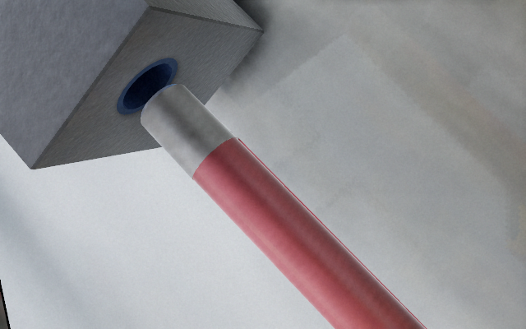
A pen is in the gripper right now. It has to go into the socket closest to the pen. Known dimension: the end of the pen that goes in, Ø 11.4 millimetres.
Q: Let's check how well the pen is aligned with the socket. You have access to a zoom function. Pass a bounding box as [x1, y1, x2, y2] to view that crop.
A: [100, 20, 350, 270]
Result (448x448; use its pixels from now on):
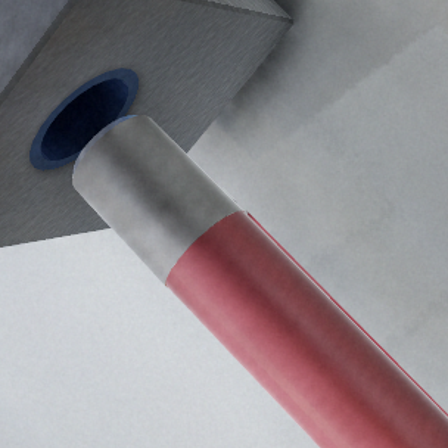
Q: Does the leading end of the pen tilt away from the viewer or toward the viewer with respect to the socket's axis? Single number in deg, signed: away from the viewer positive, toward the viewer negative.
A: 0.0
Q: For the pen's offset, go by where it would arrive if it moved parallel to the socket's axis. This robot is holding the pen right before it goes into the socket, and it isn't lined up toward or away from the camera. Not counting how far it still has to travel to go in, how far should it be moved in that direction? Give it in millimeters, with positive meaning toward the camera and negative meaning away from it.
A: -3.0 mm
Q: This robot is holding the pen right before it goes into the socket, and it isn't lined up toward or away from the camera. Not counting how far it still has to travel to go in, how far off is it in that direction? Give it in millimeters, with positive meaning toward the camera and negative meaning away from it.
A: +3.0 mm
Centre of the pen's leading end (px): (106, 147)
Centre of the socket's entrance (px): (85, 120)
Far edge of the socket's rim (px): (99, 136)
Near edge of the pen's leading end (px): (92, 132)
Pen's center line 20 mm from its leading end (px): (231, 276)
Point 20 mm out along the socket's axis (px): (203, 246)
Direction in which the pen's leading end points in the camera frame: [-0.69, -0.70, 0.18]
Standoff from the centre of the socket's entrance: 5.2 mm
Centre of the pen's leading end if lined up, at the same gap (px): (115, 152)
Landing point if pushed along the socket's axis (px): (75, 114)
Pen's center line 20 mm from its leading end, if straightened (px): (229, 278)
